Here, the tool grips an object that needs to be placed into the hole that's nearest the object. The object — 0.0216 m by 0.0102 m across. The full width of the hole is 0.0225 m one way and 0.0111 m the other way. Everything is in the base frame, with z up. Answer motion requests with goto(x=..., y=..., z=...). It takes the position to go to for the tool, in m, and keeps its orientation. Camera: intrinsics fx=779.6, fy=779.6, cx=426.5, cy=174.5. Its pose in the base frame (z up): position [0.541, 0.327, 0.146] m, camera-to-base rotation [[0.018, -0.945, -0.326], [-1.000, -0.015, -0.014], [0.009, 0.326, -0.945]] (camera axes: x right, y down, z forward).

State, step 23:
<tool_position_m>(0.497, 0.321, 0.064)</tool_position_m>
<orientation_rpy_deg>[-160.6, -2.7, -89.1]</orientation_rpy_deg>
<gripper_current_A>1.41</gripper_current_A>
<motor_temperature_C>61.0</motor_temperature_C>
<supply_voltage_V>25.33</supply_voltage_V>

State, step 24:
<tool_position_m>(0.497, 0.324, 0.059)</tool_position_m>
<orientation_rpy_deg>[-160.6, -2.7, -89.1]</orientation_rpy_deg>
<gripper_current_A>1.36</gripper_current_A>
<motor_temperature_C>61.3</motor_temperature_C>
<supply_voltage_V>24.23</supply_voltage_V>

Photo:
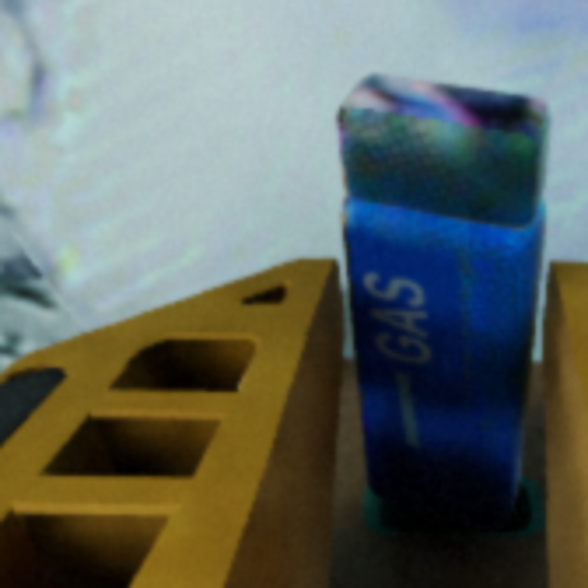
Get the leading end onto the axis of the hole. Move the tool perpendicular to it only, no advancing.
goto(x=0.497, y=0.322, z=0.059)

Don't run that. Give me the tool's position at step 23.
(0.497, 0.321, 0.064)
